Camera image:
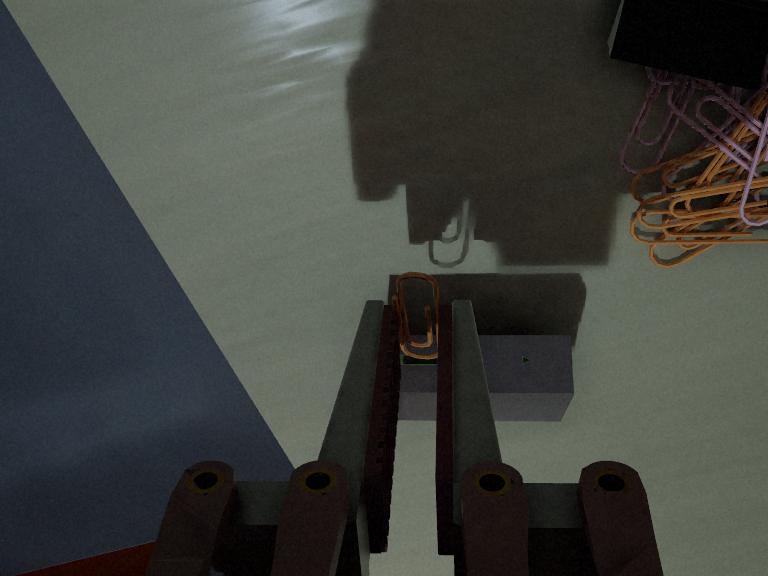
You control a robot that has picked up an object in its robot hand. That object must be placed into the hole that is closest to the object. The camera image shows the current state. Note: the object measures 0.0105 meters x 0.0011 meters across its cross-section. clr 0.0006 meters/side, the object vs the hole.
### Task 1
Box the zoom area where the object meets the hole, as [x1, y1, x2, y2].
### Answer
[380, 290, 480, 390]
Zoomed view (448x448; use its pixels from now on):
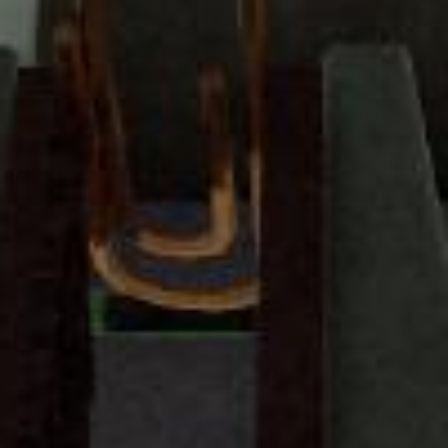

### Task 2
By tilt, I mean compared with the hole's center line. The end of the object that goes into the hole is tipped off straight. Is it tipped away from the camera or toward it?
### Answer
toward

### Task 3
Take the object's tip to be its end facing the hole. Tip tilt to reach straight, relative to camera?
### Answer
4° away from the camera.

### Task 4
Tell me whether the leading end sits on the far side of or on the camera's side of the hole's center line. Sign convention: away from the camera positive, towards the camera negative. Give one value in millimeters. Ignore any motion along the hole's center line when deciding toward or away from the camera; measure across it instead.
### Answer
-0.8

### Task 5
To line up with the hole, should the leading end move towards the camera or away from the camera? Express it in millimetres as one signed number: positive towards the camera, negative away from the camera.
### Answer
-0.8

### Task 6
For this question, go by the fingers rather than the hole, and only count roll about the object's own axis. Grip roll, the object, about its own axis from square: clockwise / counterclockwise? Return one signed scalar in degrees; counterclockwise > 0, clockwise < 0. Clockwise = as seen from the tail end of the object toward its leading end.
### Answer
-7

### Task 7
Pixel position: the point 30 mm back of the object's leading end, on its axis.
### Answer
(164,81)

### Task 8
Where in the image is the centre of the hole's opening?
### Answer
(200,313)

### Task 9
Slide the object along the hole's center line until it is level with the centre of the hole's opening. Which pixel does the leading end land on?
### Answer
(193,327)

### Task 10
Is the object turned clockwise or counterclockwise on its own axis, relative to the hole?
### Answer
Clockwise

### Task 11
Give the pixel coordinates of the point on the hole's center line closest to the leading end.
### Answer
(197,286)

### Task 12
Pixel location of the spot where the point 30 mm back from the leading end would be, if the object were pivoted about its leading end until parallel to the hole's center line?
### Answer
(168,124)

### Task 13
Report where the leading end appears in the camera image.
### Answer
(190,301)

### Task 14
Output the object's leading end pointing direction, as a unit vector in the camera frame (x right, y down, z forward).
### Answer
[0.08, 0.43, 0.90]
